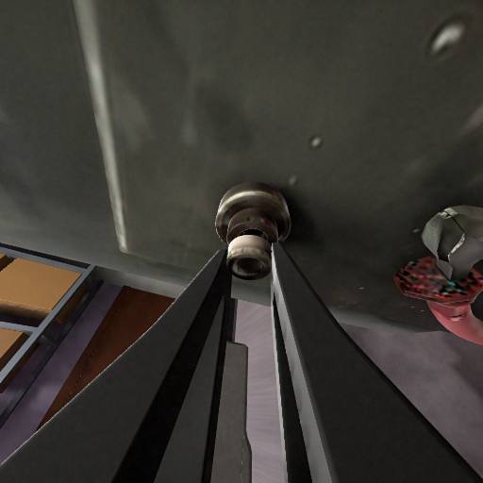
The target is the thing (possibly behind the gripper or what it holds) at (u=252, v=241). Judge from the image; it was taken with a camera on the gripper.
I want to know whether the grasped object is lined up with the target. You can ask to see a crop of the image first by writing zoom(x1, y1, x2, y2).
zoom(190, 180, 300, 290)
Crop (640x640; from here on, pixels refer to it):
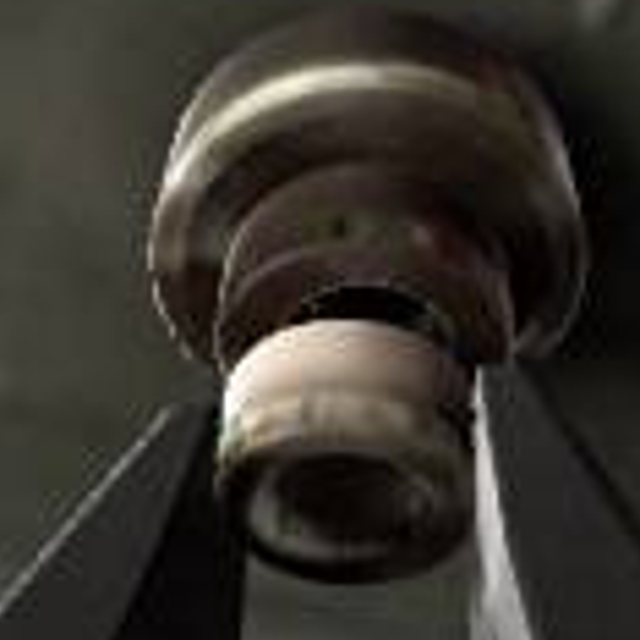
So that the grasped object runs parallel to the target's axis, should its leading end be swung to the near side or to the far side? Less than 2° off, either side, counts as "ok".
ok
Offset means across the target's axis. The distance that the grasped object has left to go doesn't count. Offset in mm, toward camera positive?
-3 mm
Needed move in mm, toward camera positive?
3 mm
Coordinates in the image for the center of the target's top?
x=363, y=361
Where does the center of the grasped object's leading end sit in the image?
x=351, y=403
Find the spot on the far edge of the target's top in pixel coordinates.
x=360, y=459
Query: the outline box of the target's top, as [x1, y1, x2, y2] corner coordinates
[214, 241, 516, 457]
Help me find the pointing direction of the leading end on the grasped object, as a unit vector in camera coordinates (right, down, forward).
[0.07, -0.70, 0.71]
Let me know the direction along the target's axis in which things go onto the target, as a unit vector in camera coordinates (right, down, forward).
[0.06, -0.71, 0.71]
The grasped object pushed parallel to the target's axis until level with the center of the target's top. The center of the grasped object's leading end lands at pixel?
x=352, y=393
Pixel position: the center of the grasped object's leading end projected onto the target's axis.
x=363, y=371
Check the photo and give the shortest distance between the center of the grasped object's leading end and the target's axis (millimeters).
3
